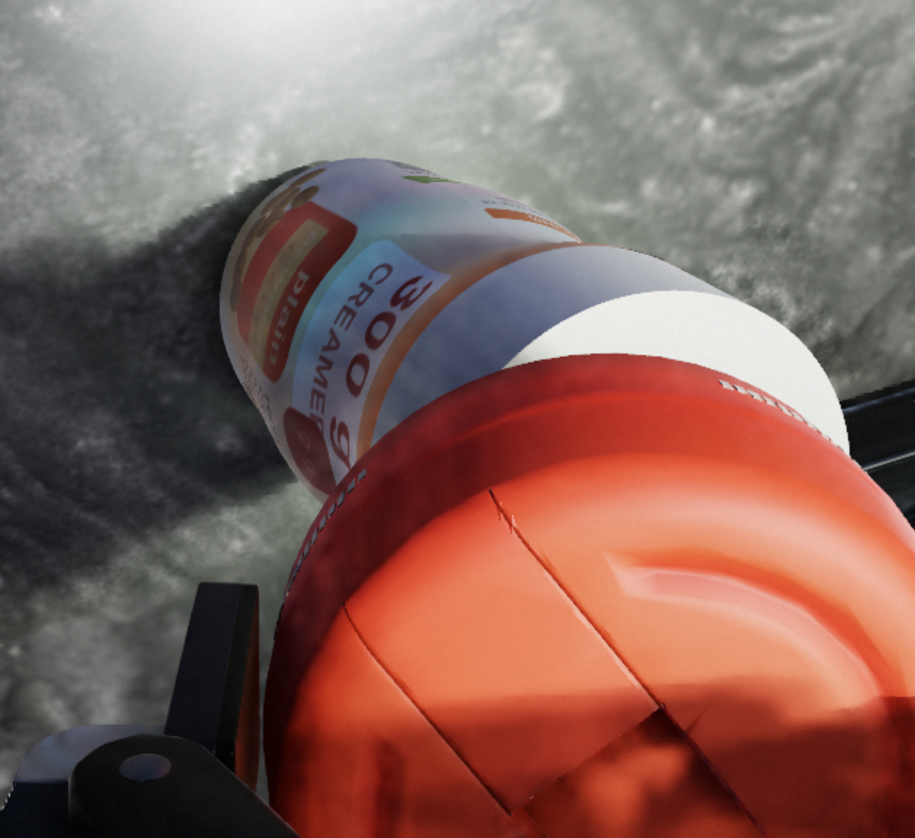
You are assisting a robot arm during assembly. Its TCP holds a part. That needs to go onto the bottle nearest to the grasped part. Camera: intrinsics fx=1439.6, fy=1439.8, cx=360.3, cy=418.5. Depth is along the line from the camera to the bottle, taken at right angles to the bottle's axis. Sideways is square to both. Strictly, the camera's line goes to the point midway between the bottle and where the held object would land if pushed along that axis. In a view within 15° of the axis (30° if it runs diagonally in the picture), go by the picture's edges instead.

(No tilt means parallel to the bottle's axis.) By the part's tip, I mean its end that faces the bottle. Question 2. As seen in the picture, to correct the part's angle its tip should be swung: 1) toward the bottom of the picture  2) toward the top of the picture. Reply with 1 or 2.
1

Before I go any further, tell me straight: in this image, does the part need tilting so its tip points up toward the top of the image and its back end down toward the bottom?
No

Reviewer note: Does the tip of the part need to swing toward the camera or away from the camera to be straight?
The tip needs to swing 9° toward the camera.

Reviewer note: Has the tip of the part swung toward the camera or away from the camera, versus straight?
The tip has swung 9° away from the camera.

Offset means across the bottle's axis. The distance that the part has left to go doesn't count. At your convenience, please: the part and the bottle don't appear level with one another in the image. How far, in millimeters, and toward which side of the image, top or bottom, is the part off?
Toward the bottom, 18.1 mm

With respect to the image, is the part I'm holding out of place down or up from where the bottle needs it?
down

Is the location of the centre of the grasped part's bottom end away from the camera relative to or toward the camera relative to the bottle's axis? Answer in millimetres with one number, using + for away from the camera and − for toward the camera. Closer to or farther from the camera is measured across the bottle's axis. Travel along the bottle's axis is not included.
-15.7

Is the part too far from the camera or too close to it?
Too close to the camera, by 15.7 mm.

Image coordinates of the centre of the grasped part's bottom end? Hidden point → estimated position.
(584, 657)

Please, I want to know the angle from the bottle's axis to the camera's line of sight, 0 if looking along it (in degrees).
34

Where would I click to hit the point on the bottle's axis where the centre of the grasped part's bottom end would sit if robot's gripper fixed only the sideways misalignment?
(766, 616)

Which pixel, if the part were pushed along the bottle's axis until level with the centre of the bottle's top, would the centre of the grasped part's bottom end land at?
(487, 555)
